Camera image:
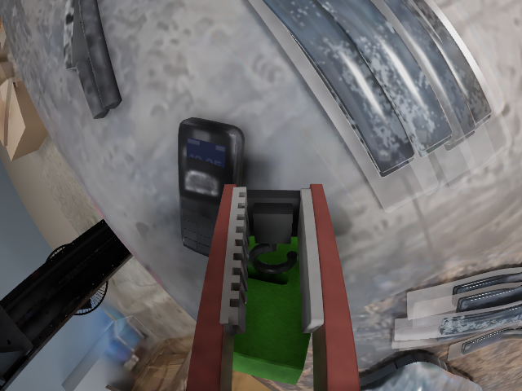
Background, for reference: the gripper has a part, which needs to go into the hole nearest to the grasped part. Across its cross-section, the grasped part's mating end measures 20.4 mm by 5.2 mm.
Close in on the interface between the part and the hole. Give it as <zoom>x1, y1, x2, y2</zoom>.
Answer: <zoom>180, 150, 340, 310</zoom>
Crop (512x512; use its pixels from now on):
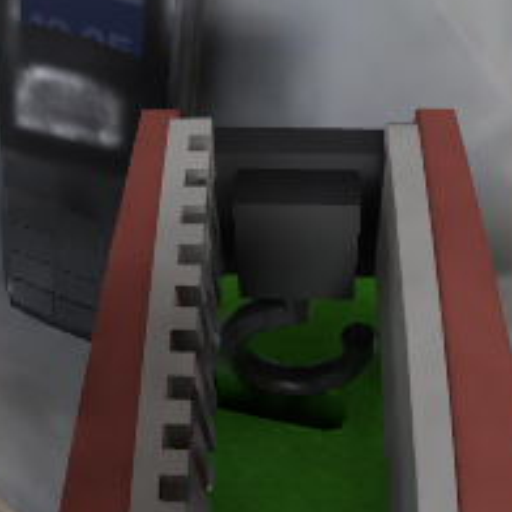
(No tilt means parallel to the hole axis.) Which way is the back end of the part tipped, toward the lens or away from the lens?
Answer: Toward the lens
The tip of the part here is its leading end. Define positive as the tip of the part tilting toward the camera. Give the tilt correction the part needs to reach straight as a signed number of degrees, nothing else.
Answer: 2
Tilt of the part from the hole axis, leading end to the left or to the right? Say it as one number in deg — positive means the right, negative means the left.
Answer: -1
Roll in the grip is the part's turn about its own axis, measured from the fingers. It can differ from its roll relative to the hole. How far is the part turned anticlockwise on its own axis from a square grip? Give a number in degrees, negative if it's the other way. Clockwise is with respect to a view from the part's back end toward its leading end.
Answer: -2
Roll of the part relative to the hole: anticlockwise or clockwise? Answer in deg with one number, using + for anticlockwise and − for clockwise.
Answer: 13
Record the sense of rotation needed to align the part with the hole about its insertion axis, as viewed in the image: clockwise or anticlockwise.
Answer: clockwise
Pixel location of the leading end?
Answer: [296, 390]
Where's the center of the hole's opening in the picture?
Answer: [273, 401]
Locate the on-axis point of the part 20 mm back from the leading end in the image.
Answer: [297, 298]
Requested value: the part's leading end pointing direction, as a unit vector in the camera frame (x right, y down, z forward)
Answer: [0.03, 0.77, 0.64]
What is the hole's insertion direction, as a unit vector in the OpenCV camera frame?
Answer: [0.05, 0.79, 0.61]
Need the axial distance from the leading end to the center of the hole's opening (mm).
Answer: 2.6 mm
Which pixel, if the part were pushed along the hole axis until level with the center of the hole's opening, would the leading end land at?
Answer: [296, 401]
